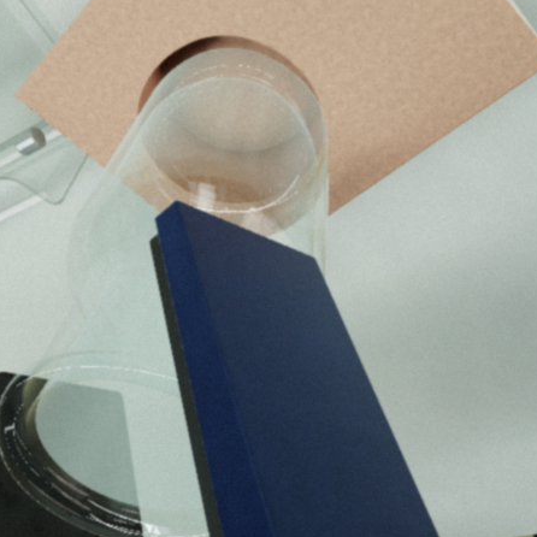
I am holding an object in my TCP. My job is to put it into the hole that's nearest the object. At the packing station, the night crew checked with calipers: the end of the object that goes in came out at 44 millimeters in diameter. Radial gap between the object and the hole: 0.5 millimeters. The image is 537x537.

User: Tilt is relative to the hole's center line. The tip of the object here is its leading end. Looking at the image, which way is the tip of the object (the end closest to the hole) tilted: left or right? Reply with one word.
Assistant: right
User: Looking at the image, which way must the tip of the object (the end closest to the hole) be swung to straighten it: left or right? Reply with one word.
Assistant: left
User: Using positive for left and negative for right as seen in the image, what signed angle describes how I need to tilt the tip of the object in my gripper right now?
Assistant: 2.2°
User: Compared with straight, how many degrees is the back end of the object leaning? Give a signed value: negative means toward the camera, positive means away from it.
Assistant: -3.4°
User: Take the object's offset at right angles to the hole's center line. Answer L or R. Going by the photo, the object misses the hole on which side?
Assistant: R
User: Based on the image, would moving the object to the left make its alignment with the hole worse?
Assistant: No
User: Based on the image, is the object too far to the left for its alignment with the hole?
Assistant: No
